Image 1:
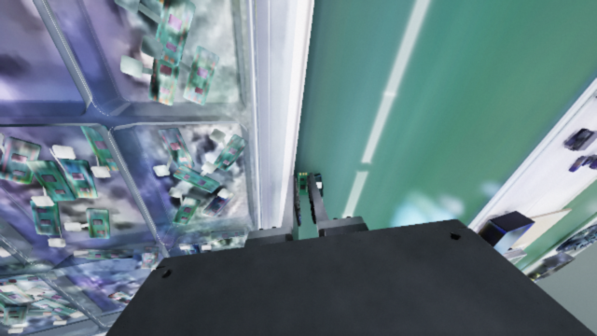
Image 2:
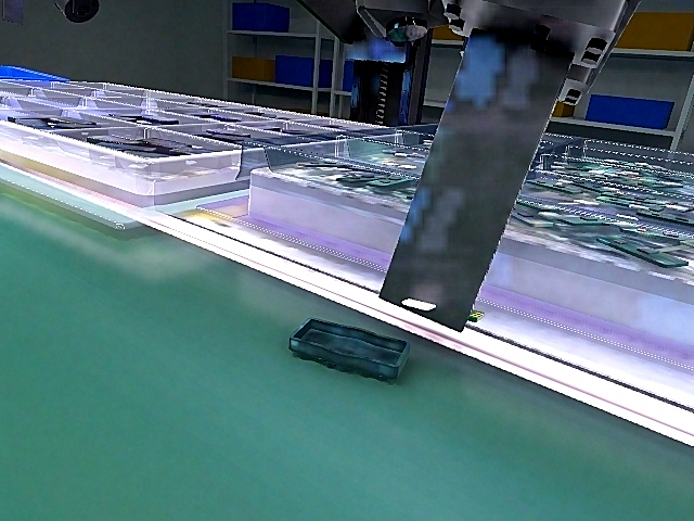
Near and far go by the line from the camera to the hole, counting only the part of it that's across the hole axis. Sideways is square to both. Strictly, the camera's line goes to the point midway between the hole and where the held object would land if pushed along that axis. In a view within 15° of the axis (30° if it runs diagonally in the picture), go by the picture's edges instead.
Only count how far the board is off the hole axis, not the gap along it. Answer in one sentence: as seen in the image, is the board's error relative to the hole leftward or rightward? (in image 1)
Its error is leftward.
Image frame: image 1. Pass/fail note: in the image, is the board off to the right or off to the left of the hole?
Off to the left
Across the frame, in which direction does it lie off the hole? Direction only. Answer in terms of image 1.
left
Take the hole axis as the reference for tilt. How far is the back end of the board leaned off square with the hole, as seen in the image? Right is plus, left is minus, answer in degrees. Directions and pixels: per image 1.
-13°
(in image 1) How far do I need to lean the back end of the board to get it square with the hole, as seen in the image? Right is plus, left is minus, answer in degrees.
13°
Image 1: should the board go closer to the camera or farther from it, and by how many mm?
farther from the camera, 23 mm
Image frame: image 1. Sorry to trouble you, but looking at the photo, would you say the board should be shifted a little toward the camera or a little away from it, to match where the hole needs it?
away
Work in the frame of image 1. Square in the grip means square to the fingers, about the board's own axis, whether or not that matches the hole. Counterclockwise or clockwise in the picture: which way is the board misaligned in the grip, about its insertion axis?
clockwise
